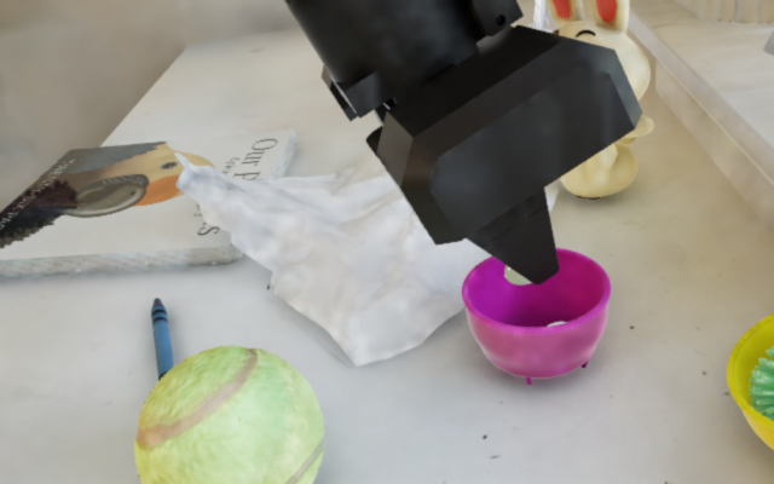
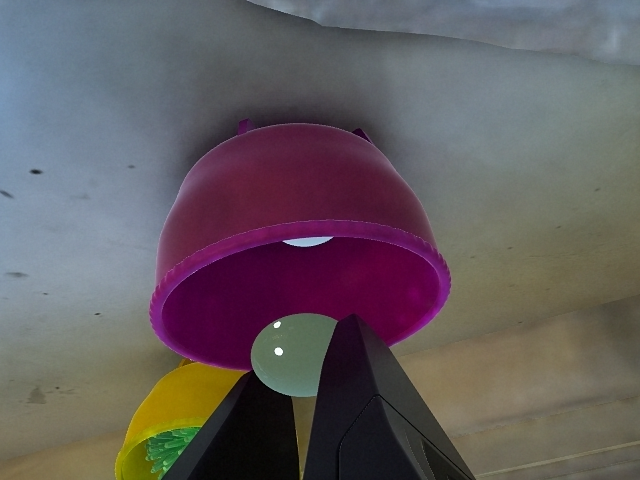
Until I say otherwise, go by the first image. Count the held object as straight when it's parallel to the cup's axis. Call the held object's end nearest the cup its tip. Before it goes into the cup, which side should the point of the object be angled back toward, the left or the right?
It should be angled back toward the left.
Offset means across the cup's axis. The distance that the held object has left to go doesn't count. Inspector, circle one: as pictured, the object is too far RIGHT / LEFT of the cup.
Left
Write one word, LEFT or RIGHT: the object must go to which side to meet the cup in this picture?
RIGHT
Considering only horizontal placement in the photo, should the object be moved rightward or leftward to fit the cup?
It should be moved rightward.
